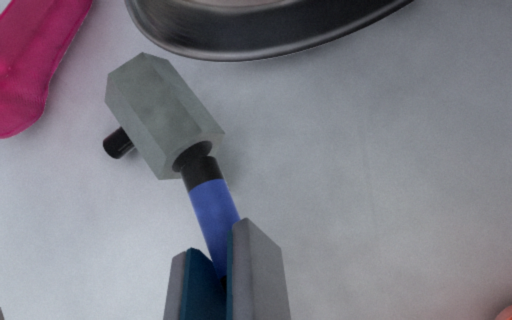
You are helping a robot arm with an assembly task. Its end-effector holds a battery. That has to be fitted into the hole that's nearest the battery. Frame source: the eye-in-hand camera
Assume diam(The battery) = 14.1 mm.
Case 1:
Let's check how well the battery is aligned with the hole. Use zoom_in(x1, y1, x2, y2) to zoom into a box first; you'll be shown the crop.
zoom_in(130, 110, 310, 290)
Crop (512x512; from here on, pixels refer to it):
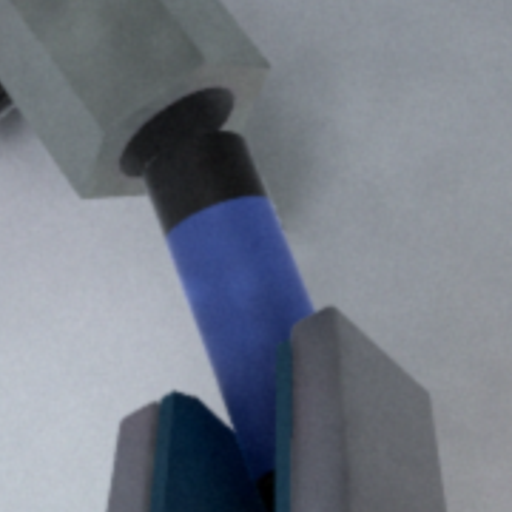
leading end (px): (190, 148)
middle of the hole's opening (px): (178, 133)
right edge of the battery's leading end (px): (239, 127)
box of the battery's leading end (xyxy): [139, 121, 239, 173]
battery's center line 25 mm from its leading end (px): (259, 327)
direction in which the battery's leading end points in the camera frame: [-0.38, -0.86, 0.33]
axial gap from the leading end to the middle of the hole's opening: 3.8 mm
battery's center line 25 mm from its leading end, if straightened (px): (303, 302)
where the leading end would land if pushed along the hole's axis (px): (173, 125)

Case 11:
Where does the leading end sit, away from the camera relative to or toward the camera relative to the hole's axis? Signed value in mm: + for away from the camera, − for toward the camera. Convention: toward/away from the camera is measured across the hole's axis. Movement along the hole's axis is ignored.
-2.8

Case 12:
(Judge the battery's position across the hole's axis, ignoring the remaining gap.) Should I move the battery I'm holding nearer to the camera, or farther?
I should move it farther.

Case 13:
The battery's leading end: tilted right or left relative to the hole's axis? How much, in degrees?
right, 14.0°

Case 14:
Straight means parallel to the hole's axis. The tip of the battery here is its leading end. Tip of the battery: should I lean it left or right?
Left.
